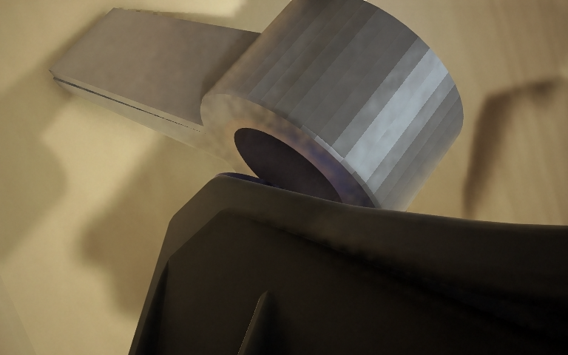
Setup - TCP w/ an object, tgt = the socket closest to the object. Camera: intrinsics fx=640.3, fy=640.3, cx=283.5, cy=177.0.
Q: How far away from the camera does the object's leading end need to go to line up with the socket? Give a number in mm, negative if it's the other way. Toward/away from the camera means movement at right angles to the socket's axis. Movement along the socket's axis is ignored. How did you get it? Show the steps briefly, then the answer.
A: Leading end at (267, 201), socket at (287, 176)
Gap along the axis ≈ 4.4 mm
Pushed straight in, it lands at (284, 180)
Its miss has a component of 5.9 px further from the camera
Scale that way ≈ 2.15 px/mm
Offset = 5.9 / 2.15 = 2.7 mm
Answer: -2.7
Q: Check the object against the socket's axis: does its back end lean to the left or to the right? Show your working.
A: Leading end at (267, 201)
10 mm back along its center line: (241, 261)
If it were straight, that would be at (226, 252)
The difference has a component of 17.5 px to the right
At about 6.78 px/mm, that's 17.5 / 6.78 = 2.6 mm
Its back end leans asin(2.6 / 10) = 15° that way, so its leading end points to the left
Answer: right
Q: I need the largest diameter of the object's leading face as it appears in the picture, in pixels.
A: 118 px
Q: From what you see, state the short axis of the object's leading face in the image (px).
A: 37 px
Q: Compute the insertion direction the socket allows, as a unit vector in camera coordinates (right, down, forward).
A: [0.59, -0.73, 0.33]
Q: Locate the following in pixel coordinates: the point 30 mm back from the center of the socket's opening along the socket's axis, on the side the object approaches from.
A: (156, 338)
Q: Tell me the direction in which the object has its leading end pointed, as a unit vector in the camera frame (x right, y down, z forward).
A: [0.37, -0.86, 0.35]
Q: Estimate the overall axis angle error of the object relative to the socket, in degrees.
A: 15 degrees
